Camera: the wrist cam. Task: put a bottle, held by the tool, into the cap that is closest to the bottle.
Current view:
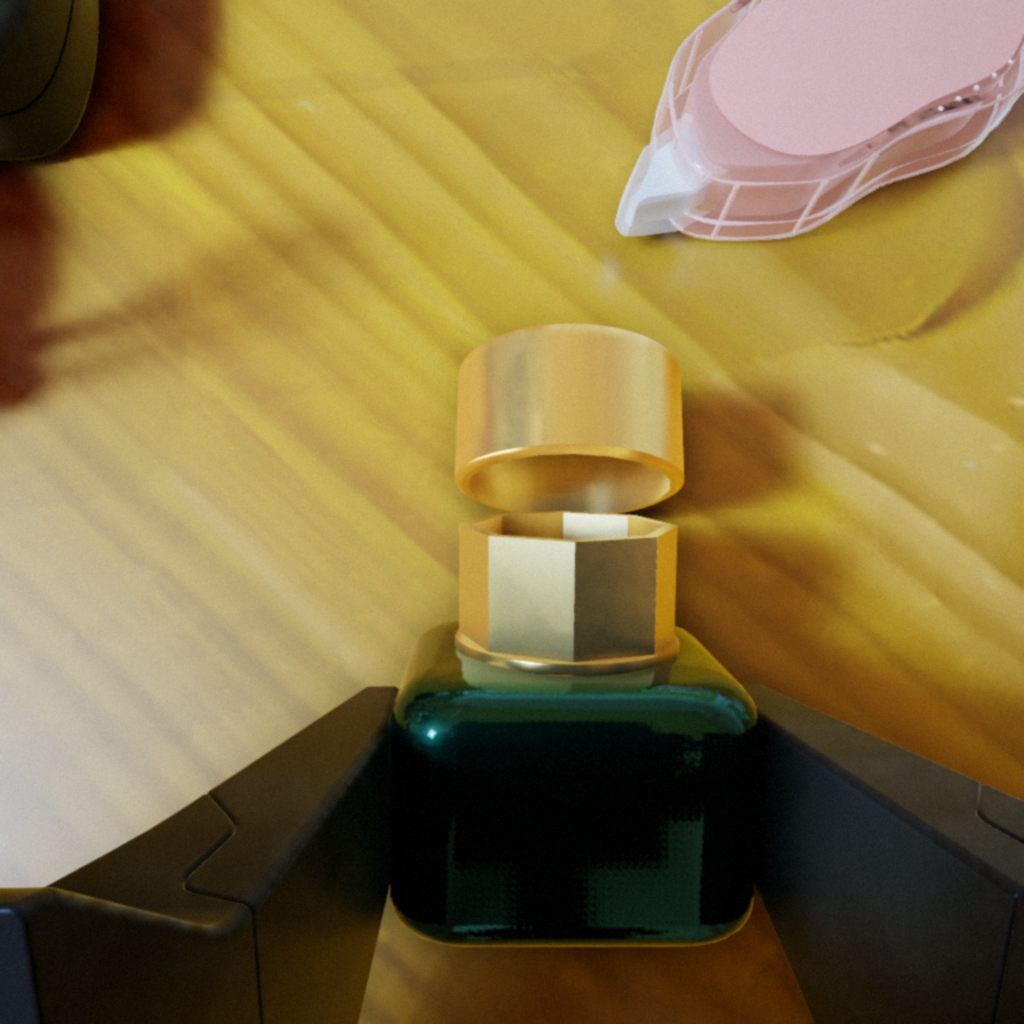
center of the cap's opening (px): x=568, y=488
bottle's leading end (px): x=568, y=521
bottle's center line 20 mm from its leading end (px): x=564, y=687
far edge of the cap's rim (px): x=568, y=515
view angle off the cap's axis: 72.4°
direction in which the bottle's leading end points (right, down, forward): [0.02, -0.99, -0.10]
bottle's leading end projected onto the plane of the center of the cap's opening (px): x=568, y=456
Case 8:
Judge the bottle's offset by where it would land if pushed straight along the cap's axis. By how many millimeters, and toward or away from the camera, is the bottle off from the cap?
12.6 mm toward the camera.
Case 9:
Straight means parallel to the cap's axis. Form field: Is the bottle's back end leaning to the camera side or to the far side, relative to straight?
The back end leans 21.6° to the far side.
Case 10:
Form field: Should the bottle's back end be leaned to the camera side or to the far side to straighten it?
The back end should be leaned 21.6° to the camera side.
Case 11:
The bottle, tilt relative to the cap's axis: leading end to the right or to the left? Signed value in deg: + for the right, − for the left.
1.1
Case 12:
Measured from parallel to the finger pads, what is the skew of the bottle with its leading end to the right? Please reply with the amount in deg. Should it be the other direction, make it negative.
0.6
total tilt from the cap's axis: 21.7°
